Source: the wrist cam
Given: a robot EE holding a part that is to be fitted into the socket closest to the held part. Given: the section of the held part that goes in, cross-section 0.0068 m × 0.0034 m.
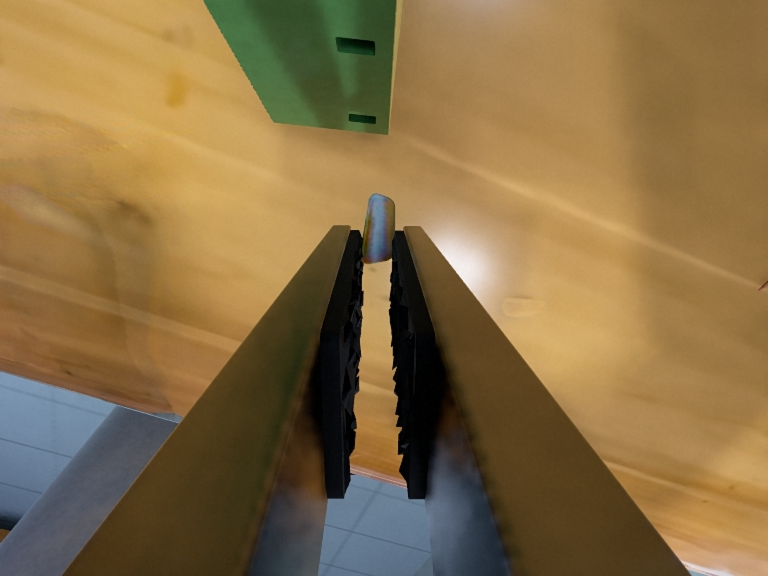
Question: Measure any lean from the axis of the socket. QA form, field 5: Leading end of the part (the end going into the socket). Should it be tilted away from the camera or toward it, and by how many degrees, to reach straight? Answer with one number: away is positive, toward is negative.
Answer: 7.1°

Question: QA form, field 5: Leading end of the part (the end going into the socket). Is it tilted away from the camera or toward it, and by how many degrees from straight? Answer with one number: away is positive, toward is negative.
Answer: -7.1°

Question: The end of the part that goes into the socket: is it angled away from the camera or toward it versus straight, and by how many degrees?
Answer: Toward the camera, 7.1°

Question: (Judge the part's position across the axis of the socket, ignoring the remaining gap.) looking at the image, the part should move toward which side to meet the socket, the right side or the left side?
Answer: the left side

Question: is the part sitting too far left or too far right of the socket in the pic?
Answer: too far right
